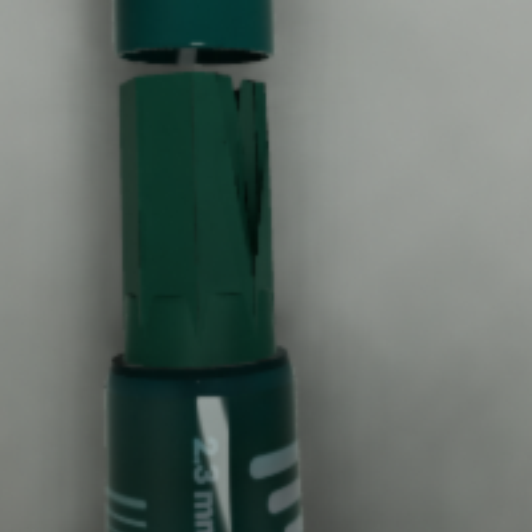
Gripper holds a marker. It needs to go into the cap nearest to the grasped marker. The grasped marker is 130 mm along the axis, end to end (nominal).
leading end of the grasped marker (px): (193, 84)
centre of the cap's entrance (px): (194, 56)
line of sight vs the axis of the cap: 84 degrees
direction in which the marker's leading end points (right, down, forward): [-0.03, -1.00, 0.06]
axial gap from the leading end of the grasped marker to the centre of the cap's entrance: 3.4 mm
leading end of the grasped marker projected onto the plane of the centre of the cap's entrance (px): (192, 52)
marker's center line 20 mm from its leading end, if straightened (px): (197, 271)

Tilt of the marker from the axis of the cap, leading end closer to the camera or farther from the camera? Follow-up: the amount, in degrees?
5 degrees farther

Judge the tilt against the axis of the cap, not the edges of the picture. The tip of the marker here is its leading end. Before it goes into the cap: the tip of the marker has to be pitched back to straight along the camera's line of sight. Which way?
Toward the lens

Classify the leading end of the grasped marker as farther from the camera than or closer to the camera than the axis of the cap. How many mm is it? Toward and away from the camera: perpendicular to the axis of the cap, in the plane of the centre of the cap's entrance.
Unclear from this view: somewhere between 9.0 mm closer and 4.0 mm farther. I'd look again from closer, or from another side.
